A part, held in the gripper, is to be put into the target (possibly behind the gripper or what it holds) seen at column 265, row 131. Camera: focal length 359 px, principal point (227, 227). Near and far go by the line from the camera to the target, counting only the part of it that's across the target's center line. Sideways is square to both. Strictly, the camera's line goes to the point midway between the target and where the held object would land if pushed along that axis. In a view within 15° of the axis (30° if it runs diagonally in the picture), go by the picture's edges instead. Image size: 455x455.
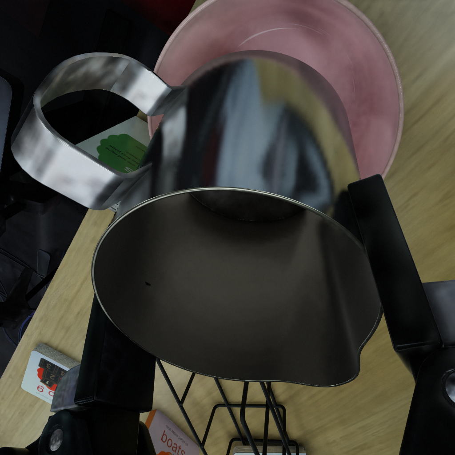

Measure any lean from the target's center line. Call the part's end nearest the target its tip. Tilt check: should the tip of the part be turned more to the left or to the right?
right
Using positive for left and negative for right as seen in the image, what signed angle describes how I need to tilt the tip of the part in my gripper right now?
-9°
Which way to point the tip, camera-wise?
Away from the camera.
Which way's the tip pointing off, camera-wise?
Toward the camera.
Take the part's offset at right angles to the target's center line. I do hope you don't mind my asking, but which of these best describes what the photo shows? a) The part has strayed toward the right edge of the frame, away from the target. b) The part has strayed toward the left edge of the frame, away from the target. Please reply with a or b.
b
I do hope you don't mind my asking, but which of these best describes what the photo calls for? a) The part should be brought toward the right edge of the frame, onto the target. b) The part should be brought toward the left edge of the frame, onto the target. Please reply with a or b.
a
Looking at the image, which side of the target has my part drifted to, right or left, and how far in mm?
Left, 1 mm
